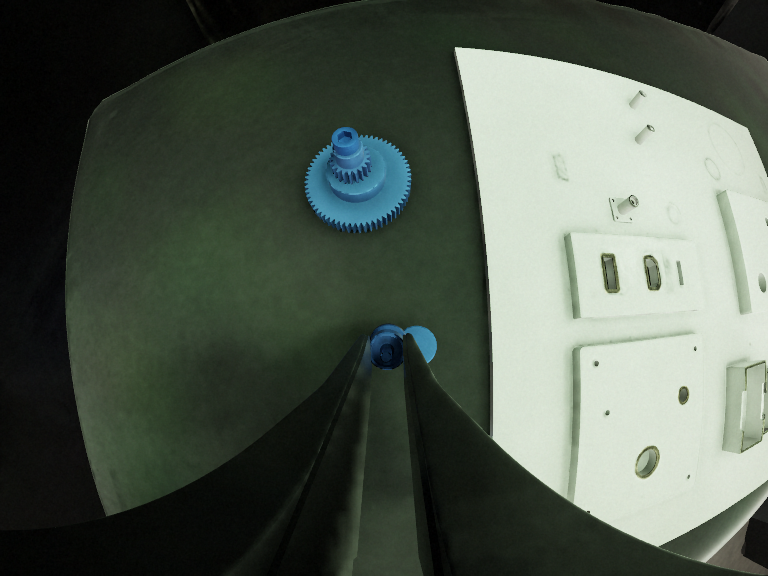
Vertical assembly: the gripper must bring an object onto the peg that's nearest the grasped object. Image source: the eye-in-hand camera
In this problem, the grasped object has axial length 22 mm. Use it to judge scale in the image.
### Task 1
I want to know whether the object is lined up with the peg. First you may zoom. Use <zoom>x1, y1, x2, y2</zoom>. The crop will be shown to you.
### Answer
<zoom>290, 250, 450, 410</zoom>
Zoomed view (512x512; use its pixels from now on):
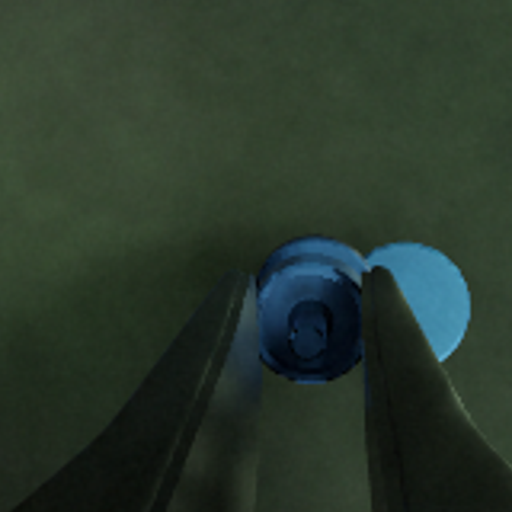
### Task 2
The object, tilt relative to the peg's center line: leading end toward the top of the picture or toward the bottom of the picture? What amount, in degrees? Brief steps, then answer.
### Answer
Leading end at (315, 293)
20 mm back along its center line: (308, 337)
If it were straight, that would be at (311, 285)
The difference has a component of 51.8 px toward the bottom of the picture
At about 9.95 px/mm, that's 51.8 / 9.95 = 5.2 mm
Its tail end leans asin(5.2 / 20) = 15° that way, so its leading end points toward the top of the picture
=> up, 15°
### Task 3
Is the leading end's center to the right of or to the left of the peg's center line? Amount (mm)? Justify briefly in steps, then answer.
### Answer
Leading end at (315, 293), peg at (405, 307)
Gap along the axis ≈ 3.2 mm
Pushed straight on, it lands at (315, 294)
Its miss has a component of 89.3 px to the left
Scale that way ≈ 8.26 px/mm
Offset = 89.3 / 8.26 = 10.8 mm
=> left, 10.8 mm
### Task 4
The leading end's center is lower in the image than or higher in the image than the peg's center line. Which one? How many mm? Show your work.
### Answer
Leading end at (315, 293), peg at (405, 307)
Gap along the axis ≈ 3.2 mm
Pushed straight on, it lands at (315, 294)
Its miss has a component of 13.2 px toward the top of the picture
Scale that way ≈ 8.23 px/mm
Offset = 13.2 / 8.23 = 1.6 mm
=> higher, 1.6 mm
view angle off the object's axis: 13°
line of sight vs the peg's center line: 4°
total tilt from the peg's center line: 15°
